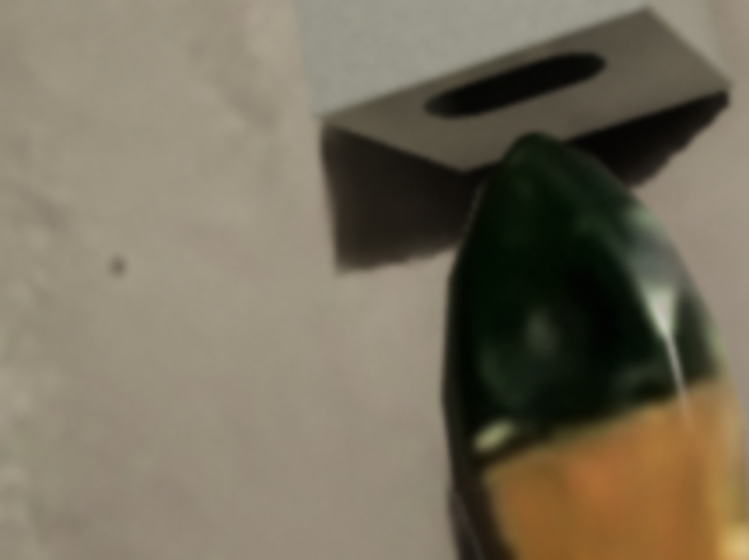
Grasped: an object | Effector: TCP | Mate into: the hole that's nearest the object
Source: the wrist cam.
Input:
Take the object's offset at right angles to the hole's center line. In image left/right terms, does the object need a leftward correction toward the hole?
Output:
Yes

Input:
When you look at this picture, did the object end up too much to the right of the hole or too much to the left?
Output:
right

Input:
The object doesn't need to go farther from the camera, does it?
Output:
No, it doesn't.

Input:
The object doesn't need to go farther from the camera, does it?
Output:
No, it doesn't.
